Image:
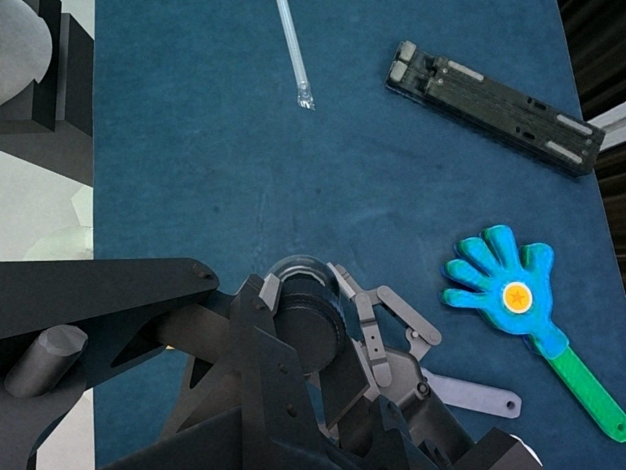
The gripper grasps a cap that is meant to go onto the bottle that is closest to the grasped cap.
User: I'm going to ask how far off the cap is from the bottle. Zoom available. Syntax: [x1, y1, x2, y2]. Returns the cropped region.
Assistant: [220, 230, 370, 380]
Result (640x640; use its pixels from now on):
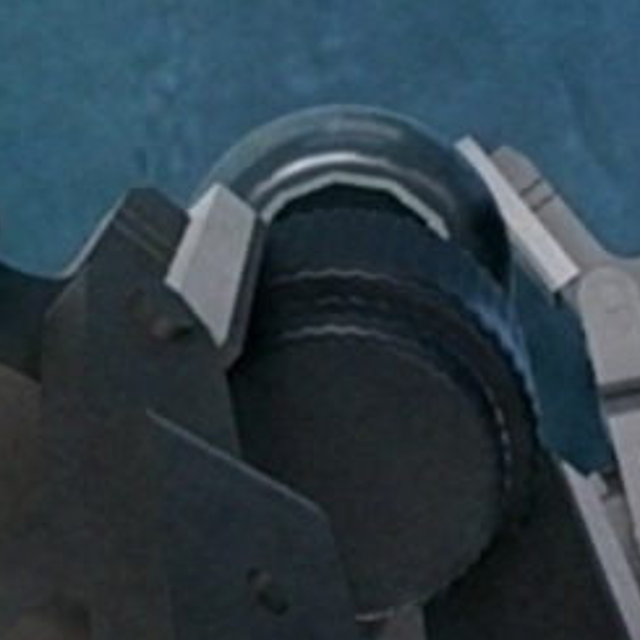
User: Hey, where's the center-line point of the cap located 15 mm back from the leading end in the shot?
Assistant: (339, 449)
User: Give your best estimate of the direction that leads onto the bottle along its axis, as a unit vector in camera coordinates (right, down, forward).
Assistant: [-0.05, 0.13, 0.99]
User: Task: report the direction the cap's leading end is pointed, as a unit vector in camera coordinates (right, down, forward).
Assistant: [0.03, -0.22, 0.98]
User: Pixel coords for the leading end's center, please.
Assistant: (348, 374)
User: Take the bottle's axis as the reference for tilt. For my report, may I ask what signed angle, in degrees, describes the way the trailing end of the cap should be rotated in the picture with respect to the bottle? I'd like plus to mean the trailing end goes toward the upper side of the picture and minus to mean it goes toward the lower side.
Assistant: +20°
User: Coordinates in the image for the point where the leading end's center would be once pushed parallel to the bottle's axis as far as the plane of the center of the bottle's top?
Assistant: (345, 326)
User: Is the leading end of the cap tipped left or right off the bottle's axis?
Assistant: Right
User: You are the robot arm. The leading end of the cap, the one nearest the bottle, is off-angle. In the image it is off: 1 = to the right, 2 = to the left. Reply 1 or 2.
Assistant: 1
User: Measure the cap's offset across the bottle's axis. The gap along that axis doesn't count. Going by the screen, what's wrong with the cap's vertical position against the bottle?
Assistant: It's low
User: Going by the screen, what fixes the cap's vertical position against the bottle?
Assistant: Bring it higher
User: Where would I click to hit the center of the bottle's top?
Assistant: (345, 290)
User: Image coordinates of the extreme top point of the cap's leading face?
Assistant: (345, 204)
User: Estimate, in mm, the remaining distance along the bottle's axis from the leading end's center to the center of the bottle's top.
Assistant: Unclear from nearly end-on: roughly 29 to 48 mm. A side view would help.
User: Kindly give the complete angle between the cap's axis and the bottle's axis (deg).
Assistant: 21
